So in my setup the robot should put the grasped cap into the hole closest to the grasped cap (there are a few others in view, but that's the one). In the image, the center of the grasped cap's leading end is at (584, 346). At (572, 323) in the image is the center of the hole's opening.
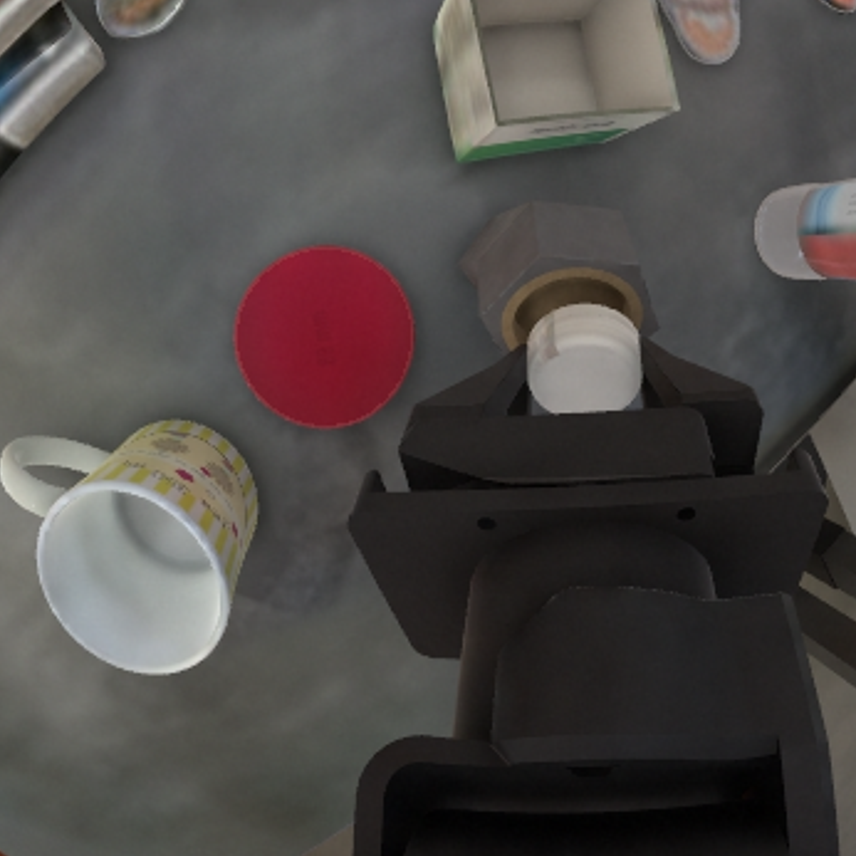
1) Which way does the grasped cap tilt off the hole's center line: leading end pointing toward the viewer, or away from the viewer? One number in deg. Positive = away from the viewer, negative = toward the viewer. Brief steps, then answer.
If it were straight, the grasped cap would be seen about 46° from end-on
It's seen about 41° from end-on
Its rear end leans 46 - 41 = 5° toward the viewer, so its leading end points away from the viewer
Answer: 5
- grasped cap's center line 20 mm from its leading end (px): (585, 384)
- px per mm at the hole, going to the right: 2.6
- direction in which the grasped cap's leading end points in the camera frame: [0.00, -0.71, 0.70]
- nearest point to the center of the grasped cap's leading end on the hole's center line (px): (576, 343)
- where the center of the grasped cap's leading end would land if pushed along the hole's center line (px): (580, 326)
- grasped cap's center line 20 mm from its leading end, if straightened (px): (591, 387)
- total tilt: 8 degrees
